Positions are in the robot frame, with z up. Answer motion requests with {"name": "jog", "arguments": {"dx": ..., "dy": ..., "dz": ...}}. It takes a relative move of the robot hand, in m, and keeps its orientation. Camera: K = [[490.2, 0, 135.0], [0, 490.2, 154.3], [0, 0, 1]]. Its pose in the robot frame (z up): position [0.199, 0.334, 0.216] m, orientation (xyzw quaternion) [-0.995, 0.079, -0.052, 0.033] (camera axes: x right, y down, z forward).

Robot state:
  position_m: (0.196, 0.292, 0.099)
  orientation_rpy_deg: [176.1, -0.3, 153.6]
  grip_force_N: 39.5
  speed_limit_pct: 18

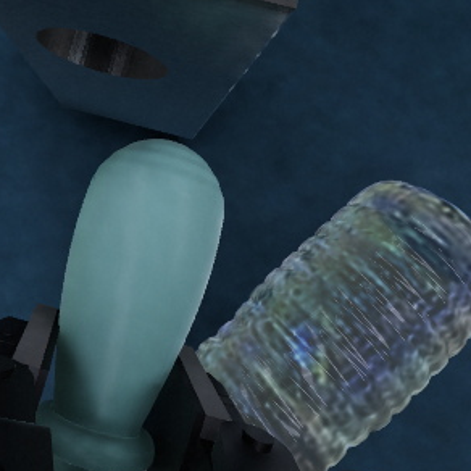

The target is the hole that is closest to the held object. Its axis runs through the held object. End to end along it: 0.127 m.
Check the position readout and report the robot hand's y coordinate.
0.292

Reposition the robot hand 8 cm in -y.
{"name": "jog", "arguments": {"dx": 0.000, "dy": -0.080, "dz": 0.000}}
